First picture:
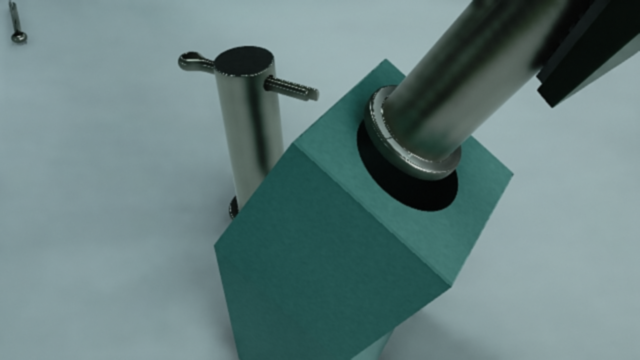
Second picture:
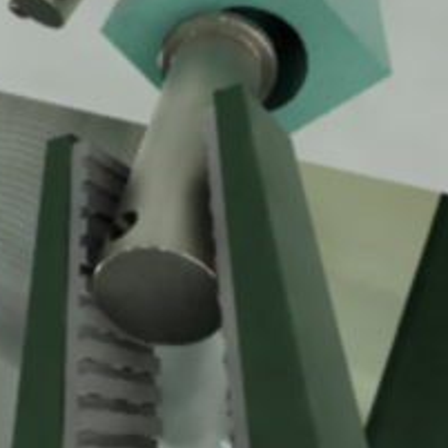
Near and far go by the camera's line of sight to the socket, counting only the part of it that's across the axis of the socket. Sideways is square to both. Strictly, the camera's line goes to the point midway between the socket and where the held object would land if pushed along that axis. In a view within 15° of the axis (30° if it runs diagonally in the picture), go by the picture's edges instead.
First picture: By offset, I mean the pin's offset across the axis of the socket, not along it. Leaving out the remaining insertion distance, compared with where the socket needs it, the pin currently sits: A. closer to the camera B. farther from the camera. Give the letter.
B
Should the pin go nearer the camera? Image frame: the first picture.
Yes
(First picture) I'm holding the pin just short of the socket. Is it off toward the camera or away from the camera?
It's off away from the camera.
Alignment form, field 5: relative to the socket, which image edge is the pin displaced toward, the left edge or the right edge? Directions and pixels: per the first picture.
Left edge
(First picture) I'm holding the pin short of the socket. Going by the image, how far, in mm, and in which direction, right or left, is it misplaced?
3.8 mm, left
